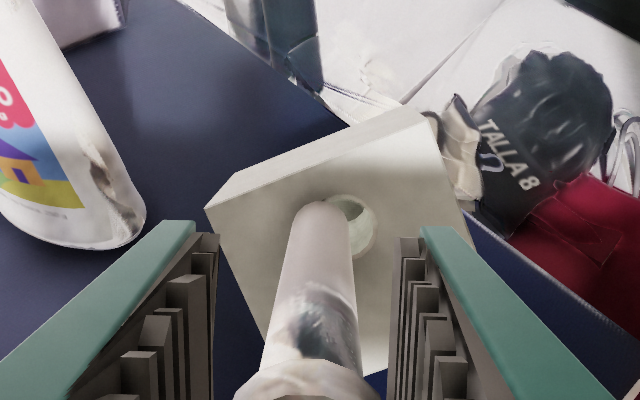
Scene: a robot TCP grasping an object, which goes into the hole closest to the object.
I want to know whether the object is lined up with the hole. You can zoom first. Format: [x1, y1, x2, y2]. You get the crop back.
[210, 130, 390, 310]
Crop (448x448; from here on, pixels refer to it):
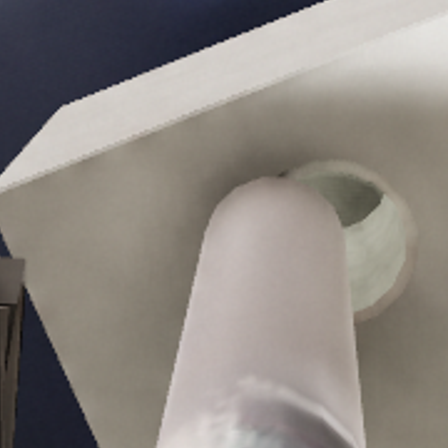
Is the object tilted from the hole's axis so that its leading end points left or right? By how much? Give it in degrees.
Left, 1°
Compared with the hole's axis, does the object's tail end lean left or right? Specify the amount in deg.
Right, 1°
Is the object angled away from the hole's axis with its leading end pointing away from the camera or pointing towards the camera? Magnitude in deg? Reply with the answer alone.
0°
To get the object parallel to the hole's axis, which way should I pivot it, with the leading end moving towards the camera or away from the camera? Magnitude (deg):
0°
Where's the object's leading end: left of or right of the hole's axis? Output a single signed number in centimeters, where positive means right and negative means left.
-0.63
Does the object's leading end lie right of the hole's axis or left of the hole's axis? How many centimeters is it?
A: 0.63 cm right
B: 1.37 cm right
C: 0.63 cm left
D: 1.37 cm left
C
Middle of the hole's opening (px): (330, 244)
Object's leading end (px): (274, 245)
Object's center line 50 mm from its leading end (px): (264, 412)
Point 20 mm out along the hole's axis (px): (332, 297)
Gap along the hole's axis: 0.14 cm
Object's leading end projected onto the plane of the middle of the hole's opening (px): (275, 241)
